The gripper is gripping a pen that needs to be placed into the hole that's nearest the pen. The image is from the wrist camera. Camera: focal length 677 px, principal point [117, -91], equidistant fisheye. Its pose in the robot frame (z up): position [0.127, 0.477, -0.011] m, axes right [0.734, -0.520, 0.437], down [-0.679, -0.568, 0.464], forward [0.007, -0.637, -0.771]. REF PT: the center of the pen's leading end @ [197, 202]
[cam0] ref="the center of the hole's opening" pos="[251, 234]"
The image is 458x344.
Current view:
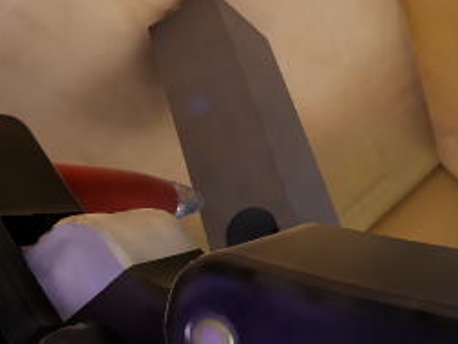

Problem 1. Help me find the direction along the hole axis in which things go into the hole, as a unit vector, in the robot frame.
[0.08, -1.00, 0.00]
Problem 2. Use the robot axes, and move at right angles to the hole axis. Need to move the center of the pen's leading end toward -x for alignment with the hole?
Yes
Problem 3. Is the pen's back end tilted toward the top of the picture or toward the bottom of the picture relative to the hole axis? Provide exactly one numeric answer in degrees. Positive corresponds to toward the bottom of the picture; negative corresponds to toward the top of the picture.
+10
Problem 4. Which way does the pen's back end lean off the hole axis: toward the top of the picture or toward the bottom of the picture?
Down
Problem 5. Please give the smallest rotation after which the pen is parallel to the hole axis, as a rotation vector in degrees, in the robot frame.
[-6, 0, -8]
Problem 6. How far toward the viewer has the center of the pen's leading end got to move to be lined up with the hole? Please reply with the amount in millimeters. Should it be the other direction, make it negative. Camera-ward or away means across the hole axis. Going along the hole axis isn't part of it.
+2.2
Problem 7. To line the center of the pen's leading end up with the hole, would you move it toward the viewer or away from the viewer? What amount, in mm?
2.2 mm toward
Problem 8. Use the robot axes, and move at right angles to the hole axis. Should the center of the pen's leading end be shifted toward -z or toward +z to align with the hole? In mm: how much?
3.7 mm +z
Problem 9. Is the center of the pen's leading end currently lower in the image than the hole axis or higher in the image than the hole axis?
Higher
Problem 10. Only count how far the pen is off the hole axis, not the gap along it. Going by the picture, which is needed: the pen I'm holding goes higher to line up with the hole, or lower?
lower
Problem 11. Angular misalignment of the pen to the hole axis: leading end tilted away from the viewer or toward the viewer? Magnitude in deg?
1° away
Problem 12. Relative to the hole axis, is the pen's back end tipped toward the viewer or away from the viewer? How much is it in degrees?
1° toward
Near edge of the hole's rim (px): [276, 243]
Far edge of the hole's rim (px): [227, 226]
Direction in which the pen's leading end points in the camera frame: [0.61, 0.35, 0.71]
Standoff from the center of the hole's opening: 27.8 mm
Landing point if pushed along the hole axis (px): [249, 220]
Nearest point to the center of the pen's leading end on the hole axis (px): [199, 218]
